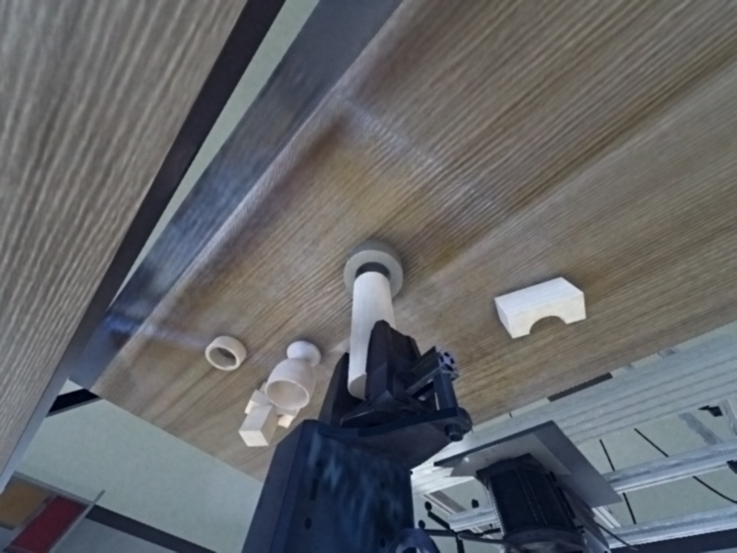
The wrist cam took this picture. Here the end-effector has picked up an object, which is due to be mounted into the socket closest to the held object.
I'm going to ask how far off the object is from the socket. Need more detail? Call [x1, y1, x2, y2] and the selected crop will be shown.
[320, 220, 440, 340]
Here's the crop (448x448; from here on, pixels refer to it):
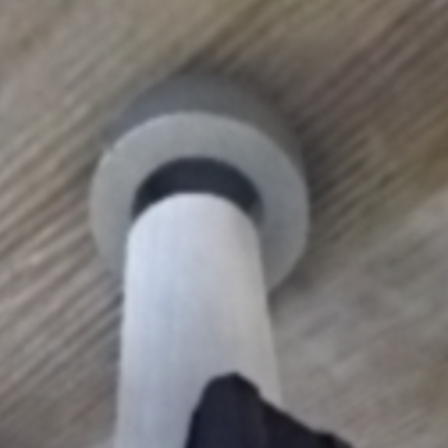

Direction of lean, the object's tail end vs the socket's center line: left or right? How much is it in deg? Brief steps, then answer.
Leading end at [192, 248]
30 mm back along its center line: [196, 337]
If it were straight, that would be at [184, 321]
The difference has a component of 14.4 px right
At about 4.98 px/mm, that's 14.4 / 4.98 = 2.9 mm
Its tail end leans asin(2.9 / 30) = 6° that way, so its leading end points left
Answer: 6 degrees right

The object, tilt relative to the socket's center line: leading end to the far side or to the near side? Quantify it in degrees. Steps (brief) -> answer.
If it were straight, the object would be seen about 29° from end-on
It's seen about 36° from end-on
Its tail end leans 36 - 29 = 7° to the far side, so its leading end points to the near side
Answer: 7 degrees to the near side

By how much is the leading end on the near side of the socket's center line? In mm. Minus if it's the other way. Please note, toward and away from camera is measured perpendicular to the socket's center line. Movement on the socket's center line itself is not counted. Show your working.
Leading end at [192, 248], socket at [197, 218]
Gap along the axis ≈ 8.2 mm
Pushed straight in, it lands at [194, 231]
Its miss has a component of 12.9 px to the far side
Scale that way ≈ 3.75 px/mm
Offset = 12.9 / 3.75 = 3.4 mm
Answer: -3.4
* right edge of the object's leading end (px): [257, 252]
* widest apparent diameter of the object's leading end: 130 px
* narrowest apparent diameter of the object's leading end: 105 px
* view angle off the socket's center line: 27 degrees
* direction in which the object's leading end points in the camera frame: [-0.02, -0.56, 0.83]
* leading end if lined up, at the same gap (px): [195, 235]
